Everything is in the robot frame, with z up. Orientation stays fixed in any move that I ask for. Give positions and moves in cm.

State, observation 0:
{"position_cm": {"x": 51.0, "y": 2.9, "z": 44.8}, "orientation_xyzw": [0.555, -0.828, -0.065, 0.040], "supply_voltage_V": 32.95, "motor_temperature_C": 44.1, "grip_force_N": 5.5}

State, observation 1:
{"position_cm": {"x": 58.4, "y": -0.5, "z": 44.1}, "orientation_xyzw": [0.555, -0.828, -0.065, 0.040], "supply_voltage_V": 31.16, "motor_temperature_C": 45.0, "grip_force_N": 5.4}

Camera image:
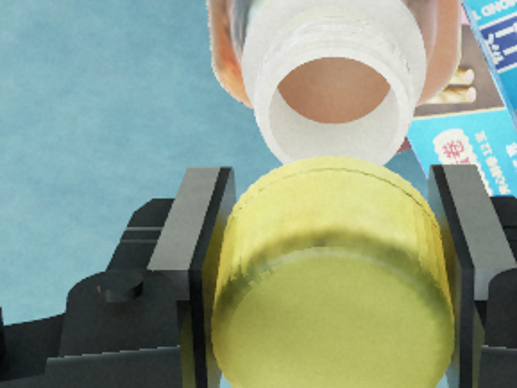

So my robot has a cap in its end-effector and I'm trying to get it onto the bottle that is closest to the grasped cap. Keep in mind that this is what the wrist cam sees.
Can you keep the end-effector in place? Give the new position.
{"x": 58.4, "y": -0.5, "z": 44.1}

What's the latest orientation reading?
[0.555, -0.828, -0.065, 0.040]
